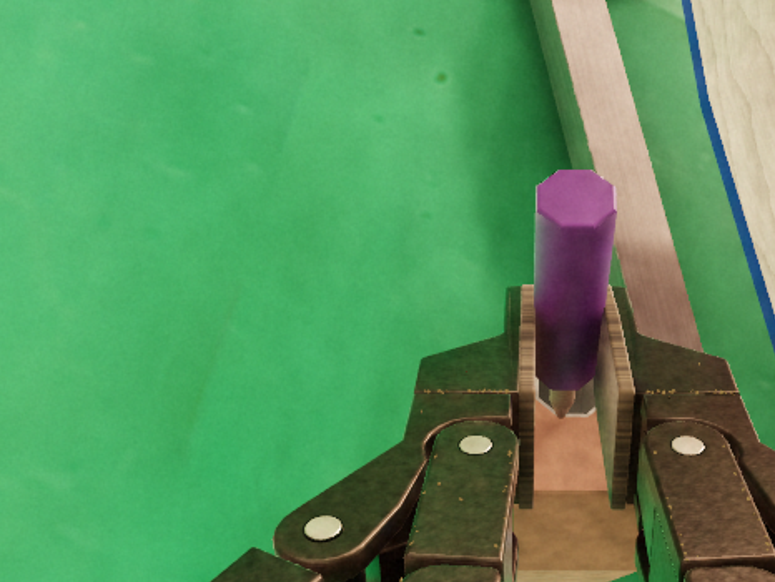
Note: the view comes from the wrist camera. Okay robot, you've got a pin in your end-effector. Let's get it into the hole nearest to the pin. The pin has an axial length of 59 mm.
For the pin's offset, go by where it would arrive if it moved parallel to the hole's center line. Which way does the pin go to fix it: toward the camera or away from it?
Away from the camera, 7.1 mm.

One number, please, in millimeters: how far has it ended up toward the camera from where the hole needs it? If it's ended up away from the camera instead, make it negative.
+7.1 mm

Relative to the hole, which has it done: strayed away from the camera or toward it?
toward

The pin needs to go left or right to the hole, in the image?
Right

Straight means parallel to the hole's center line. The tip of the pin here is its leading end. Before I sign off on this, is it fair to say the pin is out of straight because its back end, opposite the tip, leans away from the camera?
No
